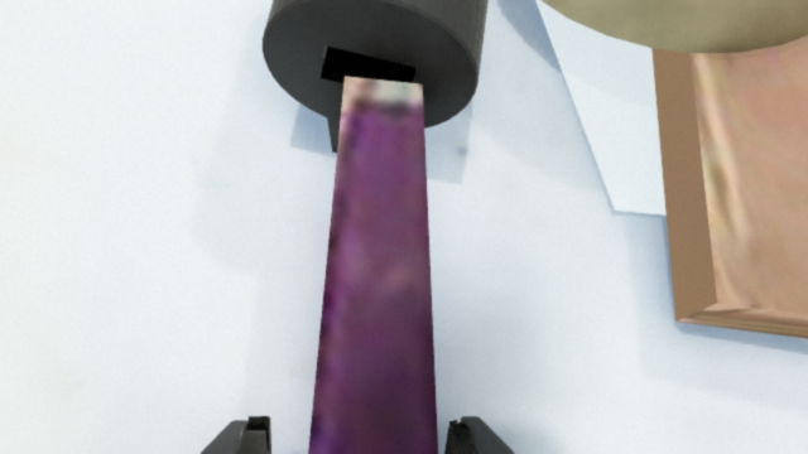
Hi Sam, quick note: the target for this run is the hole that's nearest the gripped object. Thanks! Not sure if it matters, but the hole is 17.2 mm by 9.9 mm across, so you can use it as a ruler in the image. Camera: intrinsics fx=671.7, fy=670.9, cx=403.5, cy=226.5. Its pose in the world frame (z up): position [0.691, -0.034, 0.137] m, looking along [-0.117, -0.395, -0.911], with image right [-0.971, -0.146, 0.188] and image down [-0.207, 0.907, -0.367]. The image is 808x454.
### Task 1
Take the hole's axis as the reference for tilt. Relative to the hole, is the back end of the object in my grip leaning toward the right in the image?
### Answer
Yes
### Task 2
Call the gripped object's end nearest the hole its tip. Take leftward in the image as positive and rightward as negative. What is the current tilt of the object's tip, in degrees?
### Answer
7.5°
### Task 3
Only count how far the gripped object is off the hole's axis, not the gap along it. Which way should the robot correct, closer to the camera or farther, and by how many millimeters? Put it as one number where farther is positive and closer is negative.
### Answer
-1.8 mm
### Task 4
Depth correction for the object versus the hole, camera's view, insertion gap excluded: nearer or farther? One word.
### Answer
nearer
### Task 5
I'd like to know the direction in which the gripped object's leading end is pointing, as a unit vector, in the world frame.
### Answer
[0.13, -0.99, -0.04]
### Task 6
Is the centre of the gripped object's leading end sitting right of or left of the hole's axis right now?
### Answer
right
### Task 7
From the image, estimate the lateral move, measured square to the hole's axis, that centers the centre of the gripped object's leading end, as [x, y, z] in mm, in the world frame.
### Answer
[3.1, 0.0, 1.6]
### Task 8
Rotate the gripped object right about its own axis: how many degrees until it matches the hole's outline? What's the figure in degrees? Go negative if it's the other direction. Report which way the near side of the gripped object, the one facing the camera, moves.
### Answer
6.9
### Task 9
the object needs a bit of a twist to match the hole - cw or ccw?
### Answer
cw
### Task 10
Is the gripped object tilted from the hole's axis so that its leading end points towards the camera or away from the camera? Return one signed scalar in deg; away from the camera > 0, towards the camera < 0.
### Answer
1.8
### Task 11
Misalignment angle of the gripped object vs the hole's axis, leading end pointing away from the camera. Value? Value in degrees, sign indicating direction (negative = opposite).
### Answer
1.8
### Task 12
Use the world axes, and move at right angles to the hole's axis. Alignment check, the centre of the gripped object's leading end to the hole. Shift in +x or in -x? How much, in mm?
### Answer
+x, 3.1 mm
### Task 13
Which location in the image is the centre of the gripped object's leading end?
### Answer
(382, 93)
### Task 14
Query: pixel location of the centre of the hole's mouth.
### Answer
(369, 73)
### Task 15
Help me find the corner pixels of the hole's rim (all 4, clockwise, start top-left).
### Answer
(324, 45), (421, 68), (410, 99), (320, 78)
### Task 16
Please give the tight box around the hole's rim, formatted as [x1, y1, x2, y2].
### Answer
[320, 45, 421, 99]
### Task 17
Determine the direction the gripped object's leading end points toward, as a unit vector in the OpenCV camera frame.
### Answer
[0.01, -0.91, 0.41]
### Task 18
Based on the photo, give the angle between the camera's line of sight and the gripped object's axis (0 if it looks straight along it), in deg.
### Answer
54.6°
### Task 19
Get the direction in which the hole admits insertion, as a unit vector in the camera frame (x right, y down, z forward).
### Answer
[0.15, -0.91, 0.40]
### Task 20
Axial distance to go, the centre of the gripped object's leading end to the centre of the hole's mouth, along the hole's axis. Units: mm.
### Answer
2.3 mm
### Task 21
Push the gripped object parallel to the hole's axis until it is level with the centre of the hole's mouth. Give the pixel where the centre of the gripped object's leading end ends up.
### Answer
(384, 82)
